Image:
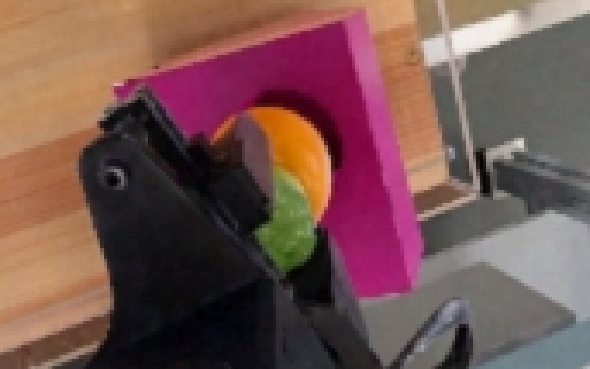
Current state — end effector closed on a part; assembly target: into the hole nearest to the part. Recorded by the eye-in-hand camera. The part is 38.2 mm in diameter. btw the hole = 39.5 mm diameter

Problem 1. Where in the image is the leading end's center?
(268, 162)
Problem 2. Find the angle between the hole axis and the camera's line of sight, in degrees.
22
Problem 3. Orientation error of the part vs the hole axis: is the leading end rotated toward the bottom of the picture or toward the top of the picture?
Up
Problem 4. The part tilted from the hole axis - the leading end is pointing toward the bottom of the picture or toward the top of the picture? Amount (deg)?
8° up
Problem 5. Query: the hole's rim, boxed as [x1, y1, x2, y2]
[226, 88, 342, 205]
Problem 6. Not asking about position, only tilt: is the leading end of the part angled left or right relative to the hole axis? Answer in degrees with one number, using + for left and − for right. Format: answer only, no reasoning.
+13
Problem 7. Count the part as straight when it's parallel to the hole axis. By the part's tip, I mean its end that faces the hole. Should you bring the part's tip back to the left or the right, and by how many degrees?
The right, 13°
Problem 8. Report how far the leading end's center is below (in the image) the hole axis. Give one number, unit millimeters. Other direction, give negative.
+0.2
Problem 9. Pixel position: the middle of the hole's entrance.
(283, 148)
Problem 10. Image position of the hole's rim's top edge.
(283, 88)
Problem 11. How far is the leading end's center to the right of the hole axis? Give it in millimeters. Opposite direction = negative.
-0.6
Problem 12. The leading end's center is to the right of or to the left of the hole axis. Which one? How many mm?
0.6 mm left
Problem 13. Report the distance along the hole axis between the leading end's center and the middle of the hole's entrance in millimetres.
Unclear at this size: roughly 0 to 21 mm. A closer look would settle it.
